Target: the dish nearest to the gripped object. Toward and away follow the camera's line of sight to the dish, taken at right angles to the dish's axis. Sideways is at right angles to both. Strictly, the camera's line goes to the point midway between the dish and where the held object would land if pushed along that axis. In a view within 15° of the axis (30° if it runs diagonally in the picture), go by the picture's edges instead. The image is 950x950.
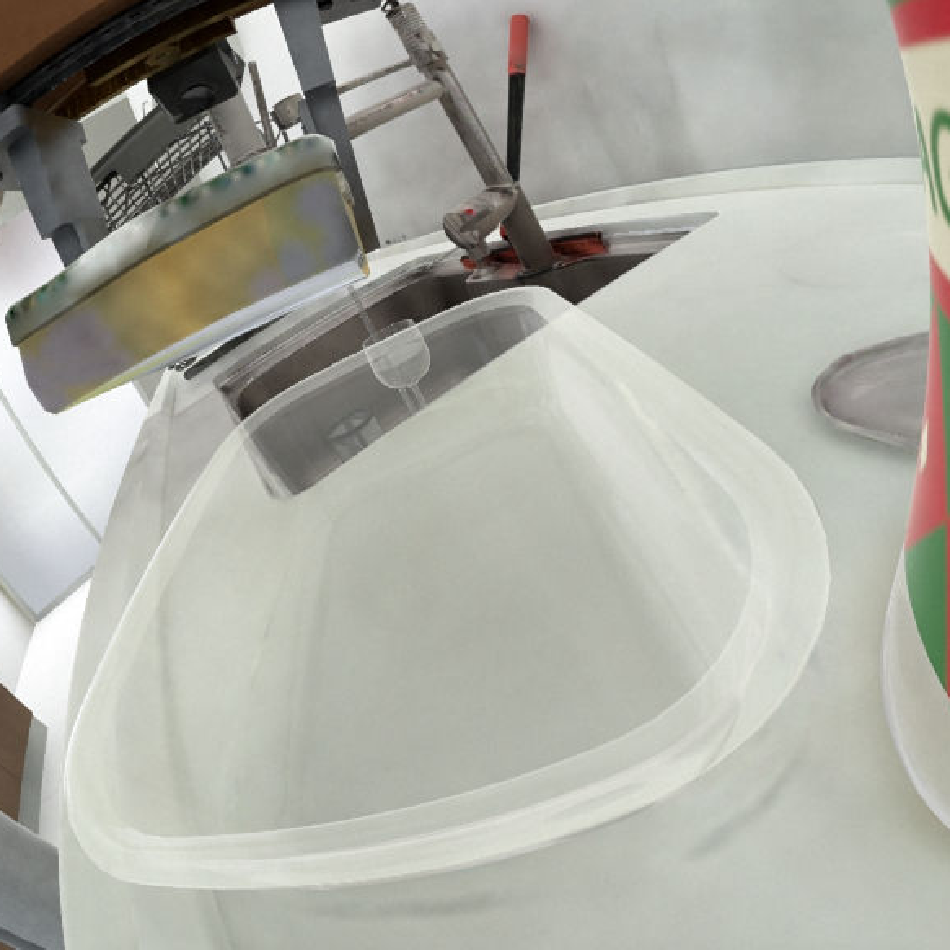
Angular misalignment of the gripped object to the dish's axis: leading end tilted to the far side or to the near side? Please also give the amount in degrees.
near side, 7°
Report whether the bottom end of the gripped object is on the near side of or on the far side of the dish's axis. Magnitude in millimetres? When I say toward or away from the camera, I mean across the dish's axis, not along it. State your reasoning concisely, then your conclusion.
Leading end at (248, 323), dish at (354, 449)
Gap along the axis ≈ 36.0 mm
Pushed straight in, it lands at (320, 445)
Its miss has a component of 21.3 px to the far side
Scale that way ≈ 1.42 px/mm
Offset = 21.3 / 1.42 = 15.0 mm
=> far side, 15.0 mm
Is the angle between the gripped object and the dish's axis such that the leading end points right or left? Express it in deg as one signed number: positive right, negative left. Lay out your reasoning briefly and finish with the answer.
Leading end at (248, 323)
20 mm back along its center line: (219, 246)
If it were straight, that would be at (210, 249)
The difference has a component of 9.5 px right
At about 4.25 px/mm, that's 9.5 / 4.25 = 2.2 mm
Its top leans asin(2.2 / 20) = 6° that way, so its leading end points left
=> -6
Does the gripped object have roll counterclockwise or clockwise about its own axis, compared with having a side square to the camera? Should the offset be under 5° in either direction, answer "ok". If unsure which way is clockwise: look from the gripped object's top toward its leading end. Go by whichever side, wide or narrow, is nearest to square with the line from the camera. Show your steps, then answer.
Across its leading end, its midline runs from (144, 377) to (371, 269)
Square to the camera, that would run from (132, 381) to (367, 272)
So it's rolled about 15° clockwise
=> clockwise
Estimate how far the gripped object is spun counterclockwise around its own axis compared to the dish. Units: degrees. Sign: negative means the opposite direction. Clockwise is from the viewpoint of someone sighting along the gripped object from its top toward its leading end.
6
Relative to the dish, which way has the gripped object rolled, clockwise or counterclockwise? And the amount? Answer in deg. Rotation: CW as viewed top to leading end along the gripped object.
counterclockwise, 6°
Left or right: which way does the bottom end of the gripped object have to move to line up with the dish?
right
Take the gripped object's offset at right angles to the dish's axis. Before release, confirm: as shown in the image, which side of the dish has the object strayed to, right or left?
Left
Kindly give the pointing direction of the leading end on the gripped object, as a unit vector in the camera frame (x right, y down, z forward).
[0.32, 0.89, 0.33]
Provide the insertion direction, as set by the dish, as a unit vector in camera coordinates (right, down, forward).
[0.36, 0.81, 0.46]
